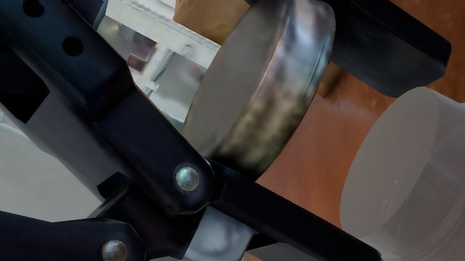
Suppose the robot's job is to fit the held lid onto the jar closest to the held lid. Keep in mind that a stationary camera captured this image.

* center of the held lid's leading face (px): (272, 100)
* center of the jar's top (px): (385, 161)
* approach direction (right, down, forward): [0.87, 0.43, 0.25]
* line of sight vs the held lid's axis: 73 degrees
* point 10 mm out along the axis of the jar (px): (346, 140)
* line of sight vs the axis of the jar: 68 degrees
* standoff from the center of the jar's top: 28.4 mm
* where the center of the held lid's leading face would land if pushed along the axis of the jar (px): (385, 159)
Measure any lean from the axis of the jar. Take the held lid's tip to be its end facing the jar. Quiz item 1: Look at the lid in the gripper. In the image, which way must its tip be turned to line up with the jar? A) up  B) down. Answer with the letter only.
A
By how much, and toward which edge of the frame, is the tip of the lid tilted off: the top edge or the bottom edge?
2° toward the bottom edge
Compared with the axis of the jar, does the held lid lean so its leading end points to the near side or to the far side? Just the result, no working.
far side
